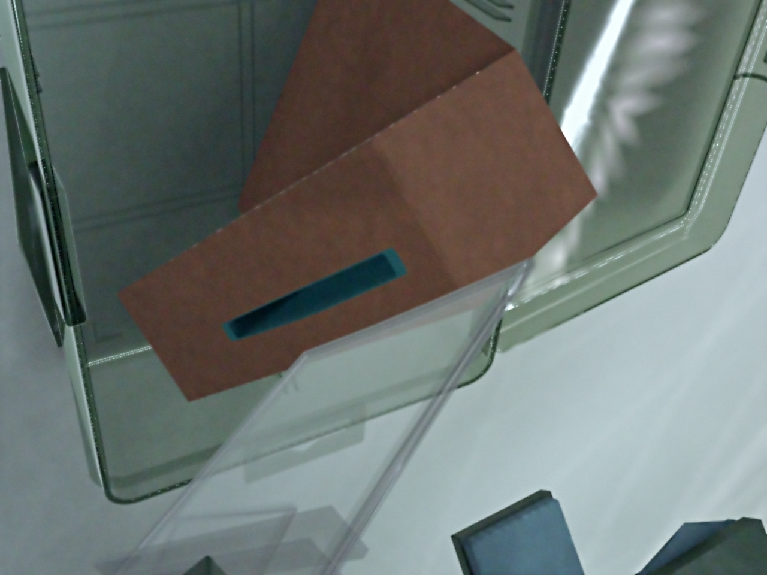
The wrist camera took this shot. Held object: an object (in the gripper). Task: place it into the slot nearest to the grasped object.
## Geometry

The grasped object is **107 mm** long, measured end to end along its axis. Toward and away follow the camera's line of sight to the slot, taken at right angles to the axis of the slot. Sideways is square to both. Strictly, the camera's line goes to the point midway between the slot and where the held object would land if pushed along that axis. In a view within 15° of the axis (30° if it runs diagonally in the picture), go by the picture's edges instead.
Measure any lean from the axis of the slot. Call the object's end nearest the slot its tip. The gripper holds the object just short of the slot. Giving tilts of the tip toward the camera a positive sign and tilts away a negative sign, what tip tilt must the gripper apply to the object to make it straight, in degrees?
+5°

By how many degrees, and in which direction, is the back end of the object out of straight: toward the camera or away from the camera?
5°, toward the camera

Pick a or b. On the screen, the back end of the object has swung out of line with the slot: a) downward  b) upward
a

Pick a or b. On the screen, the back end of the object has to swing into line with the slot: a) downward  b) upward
b

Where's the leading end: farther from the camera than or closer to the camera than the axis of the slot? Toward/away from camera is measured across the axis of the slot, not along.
closer

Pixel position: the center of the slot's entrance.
(303, 303)

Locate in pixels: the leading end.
(408, 313)

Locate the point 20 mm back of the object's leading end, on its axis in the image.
(348, 395)

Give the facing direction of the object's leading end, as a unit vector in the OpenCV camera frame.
[0.44, -0.56, 0.70]

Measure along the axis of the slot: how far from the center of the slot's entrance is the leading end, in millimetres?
8.1 mm

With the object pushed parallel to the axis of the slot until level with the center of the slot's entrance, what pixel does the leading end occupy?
(437, 288)

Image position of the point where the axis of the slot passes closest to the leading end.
(274, 324)

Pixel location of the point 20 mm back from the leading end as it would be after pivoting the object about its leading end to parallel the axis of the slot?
(327, 383)
